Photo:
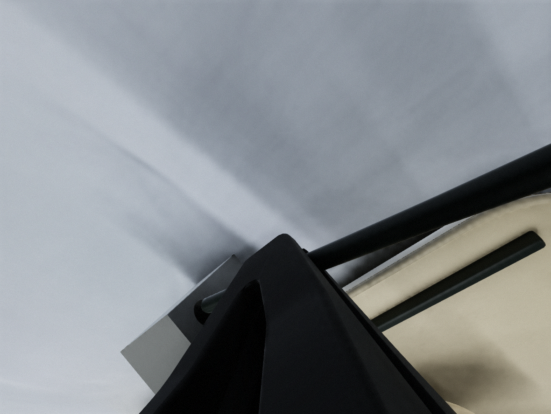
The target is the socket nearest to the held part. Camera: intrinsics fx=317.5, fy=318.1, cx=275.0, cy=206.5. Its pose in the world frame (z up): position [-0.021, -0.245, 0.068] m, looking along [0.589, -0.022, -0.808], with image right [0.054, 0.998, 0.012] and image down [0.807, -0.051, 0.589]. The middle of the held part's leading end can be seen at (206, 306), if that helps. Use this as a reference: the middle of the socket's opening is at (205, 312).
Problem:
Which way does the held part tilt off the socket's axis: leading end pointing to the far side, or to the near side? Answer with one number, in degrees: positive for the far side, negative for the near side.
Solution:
11.7
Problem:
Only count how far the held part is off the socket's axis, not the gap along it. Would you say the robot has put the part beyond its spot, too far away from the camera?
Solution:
No
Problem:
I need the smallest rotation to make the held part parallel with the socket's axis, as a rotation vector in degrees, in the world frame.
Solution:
[-11, -10, 0]
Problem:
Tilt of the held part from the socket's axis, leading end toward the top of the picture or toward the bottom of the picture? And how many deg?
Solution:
8.8° up
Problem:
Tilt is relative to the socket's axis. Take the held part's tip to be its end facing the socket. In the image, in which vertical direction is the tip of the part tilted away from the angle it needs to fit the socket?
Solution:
Up
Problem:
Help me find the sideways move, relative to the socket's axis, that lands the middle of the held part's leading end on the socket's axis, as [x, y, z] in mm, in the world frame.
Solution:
[2.3, 2.1, -1.8]
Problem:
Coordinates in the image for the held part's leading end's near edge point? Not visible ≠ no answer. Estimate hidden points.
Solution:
(200, 309)
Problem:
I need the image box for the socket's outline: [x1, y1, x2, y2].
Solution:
[193, 299, 216, 326]
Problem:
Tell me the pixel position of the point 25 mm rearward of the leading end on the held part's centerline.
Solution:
(262, 283)
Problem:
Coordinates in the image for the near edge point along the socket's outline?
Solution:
(196, 319)
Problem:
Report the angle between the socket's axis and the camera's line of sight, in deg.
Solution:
44.9
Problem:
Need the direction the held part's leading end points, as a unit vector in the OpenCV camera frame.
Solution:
[-0.68, 0.41, 0.60]
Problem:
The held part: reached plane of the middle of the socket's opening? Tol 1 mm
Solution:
no
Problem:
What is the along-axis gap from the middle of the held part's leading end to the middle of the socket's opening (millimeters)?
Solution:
4.9
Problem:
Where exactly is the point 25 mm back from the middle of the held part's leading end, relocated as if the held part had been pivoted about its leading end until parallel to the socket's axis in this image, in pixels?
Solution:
(264, 261)
